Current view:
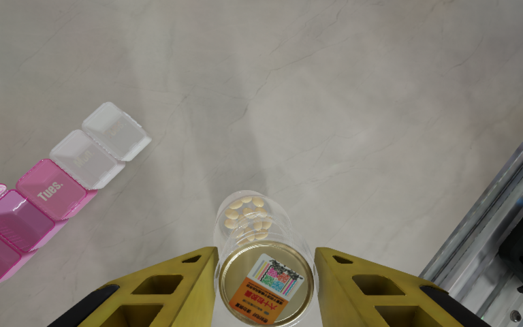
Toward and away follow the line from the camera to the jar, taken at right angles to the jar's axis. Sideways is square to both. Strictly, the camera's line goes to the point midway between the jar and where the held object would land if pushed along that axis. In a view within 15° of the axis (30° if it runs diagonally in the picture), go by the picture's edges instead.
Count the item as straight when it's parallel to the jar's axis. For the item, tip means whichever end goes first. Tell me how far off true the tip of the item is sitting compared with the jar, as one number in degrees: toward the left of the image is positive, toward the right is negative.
-15°
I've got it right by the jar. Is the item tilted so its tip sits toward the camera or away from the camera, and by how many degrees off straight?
Tip toward the camera, 5°
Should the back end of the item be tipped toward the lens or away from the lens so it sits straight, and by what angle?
Toward the lens, 5°
